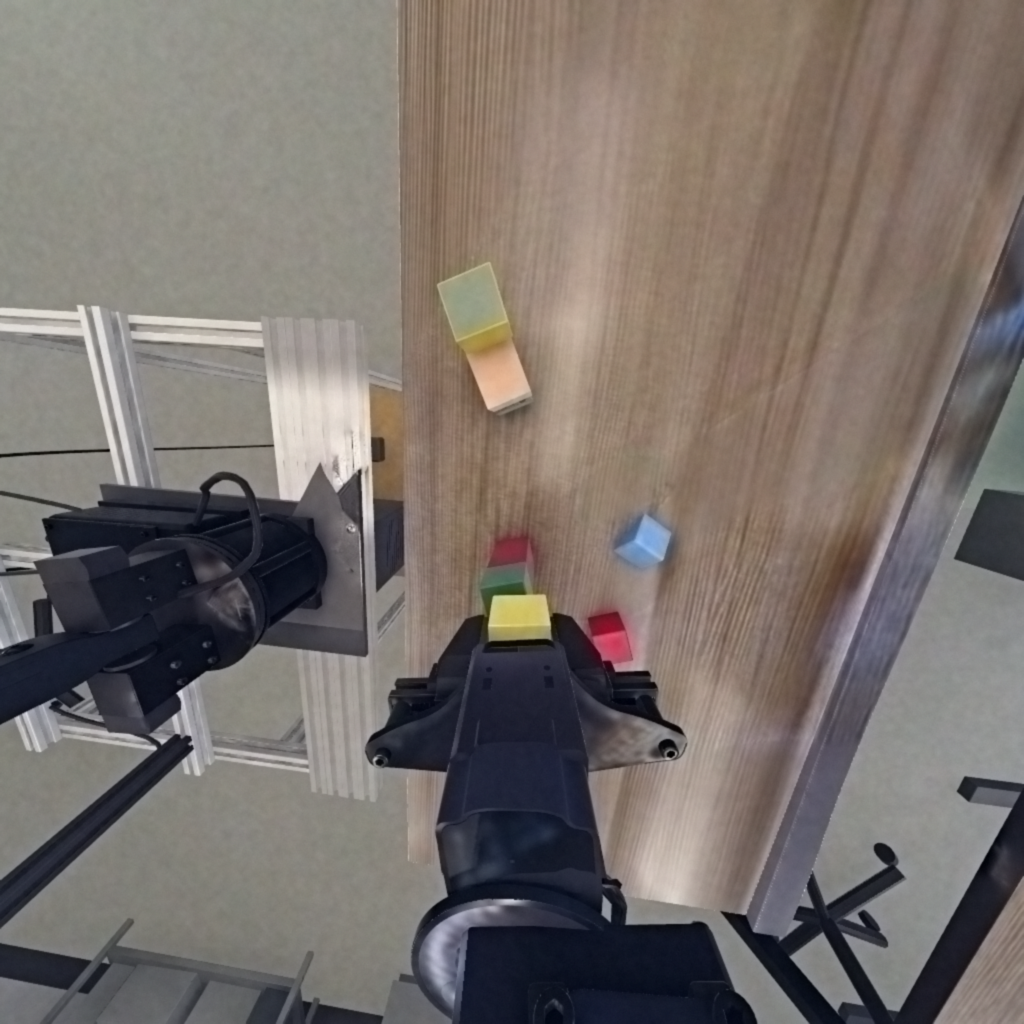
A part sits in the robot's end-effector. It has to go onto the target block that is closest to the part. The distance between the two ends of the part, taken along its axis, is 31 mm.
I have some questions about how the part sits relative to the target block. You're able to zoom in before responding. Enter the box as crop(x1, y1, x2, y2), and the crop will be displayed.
crop(460, 510, 630, 680)
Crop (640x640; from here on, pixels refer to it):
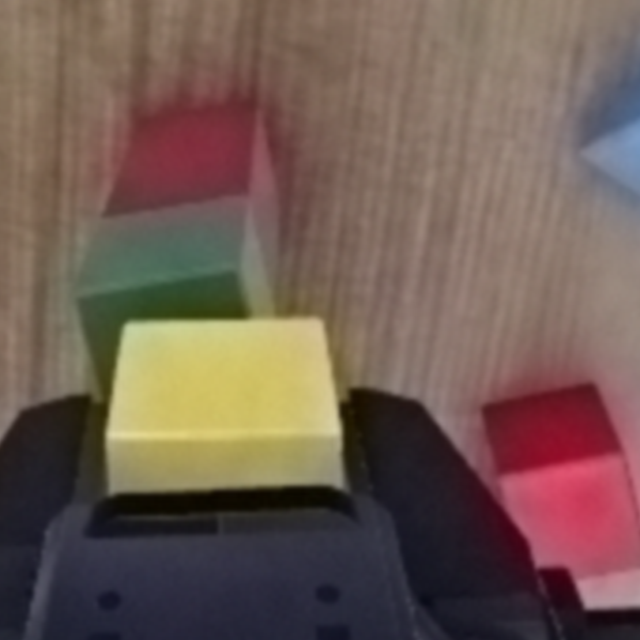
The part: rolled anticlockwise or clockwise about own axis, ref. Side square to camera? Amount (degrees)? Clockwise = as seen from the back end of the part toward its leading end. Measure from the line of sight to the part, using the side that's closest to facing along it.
Anticlockwise, 1.2°
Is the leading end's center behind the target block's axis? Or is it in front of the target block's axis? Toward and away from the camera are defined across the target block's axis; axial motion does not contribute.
In front
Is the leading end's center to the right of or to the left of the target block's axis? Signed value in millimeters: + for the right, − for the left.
9
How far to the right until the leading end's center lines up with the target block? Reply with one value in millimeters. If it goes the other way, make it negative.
-9
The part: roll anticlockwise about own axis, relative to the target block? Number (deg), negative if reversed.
-10.7
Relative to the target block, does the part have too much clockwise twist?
Yes.
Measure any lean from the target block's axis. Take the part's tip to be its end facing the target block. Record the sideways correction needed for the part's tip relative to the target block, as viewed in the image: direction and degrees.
Right, 3.4°
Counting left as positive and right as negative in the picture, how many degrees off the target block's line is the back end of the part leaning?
-3.4°
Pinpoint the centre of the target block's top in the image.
(173, 356)
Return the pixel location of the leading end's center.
(225, 408)
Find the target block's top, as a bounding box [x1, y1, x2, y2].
[67, 262, 277, 445]
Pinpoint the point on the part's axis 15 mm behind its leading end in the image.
(226, 466)
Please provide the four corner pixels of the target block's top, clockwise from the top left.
(67, 291), (240, 262), (277, 419), (109, 445)
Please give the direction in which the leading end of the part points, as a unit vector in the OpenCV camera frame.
[0.02, -0.21, 0.98]
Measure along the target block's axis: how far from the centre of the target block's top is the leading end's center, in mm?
24 mm
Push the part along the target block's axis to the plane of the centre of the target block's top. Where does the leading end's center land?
(234, 328)
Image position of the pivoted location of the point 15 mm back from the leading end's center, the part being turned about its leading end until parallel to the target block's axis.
(218, 470)
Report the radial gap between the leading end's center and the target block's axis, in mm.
12 mm
